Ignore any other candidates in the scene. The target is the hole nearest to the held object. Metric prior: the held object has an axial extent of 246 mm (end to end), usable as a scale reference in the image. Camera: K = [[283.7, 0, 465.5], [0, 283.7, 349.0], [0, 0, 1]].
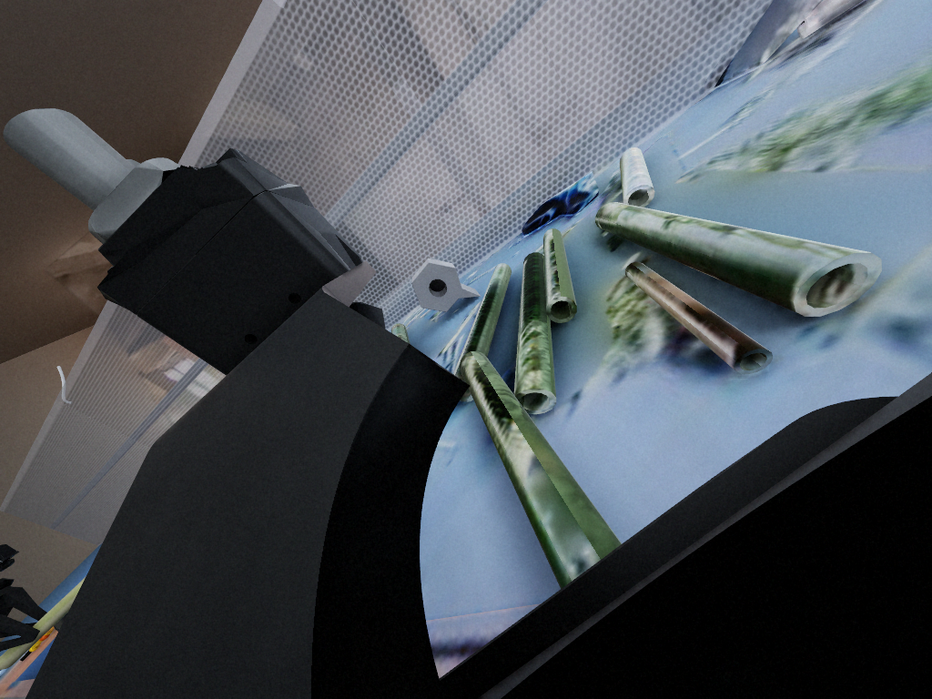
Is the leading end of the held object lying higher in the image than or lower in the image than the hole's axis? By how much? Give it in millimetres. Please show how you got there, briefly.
Leading end at [474, 365], hole at [438, 288]
Gap along the axis ≈ 229.6 mm
Pushed straight in, it lands at [449, 297]
Its miss has a component of 10.0 px down in the image
Scale that way ≈ 0.65 px/mm
Offset = 10.0 / 0.65 = 15.4 mm
Answer: 15.4 mm lower
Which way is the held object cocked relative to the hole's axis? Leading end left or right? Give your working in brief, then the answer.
Leading end at [474, 365]
50 mm back along its center line: [492, 396]
If it were straight, that would be at [486, 399]
The difference has a component of 6.3 px right
At about 1.49 px/mm, that's 6.3 / 1.49 = 4.2 mm
Its tail end leans asin(4.2 / 50) = 5° that way, so its leading end points left
Answer: Left
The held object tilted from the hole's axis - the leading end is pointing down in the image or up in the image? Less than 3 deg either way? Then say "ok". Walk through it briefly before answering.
Leading end at [474, 365]
50 mm back along its center line: [492, 396]
If it were straight, that would be at [486, 399]
The difference has a component of 2.0 px up in the image
At about 1.28 px/mm, that's 2.0 / 1.28 = 1.6 mm
Its tail end leans asin(1.6 / 50) = 2° that way, so its leading end points down in the image
Answer: ok
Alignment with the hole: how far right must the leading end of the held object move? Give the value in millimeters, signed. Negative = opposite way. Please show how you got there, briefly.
Leading end at [474, 365], hole at [438, 288]
Gap along the axis ≈ 229.6 mm
Pushed straight in, it lands at [449, 297]
Its miss has a component of 11.5 px right
Scale that way ≈ 0.65 px/mm
Offset = 11.5 / 0.65 = 17.7 mm
Answer: -17.7
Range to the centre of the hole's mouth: 44.3 cm
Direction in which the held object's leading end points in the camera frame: [-0.22, -0.37, 0.90]
